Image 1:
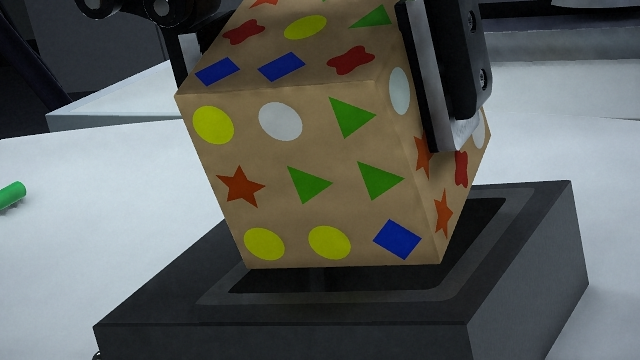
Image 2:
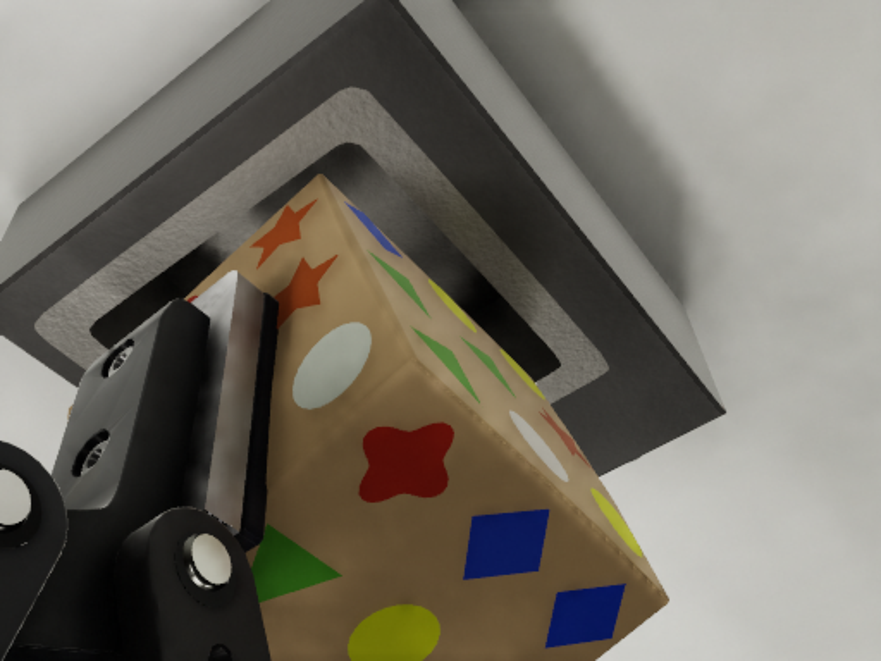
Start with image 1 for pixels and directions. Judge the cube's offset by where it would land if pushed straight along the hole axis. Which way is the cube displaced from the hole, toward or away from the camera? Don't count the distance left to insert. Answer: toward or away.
away

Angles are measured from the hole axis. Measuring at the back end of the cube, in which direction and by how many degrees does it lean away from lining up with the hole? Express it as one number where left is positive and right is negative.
+7°

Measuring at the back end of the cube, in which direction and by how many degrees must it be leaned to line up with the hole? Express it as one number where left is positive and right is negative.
-7°

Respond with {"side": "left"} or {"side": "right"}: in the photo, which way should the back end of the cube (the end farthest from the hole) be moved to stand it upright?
{"side": "right"}

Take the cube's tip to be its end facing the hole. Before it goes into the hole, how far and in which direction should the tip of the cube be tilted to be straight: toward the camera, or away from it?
15° toward the camera

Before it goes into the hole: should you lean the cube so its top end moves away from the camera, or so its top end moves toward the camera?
away

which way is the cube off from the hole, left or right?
right
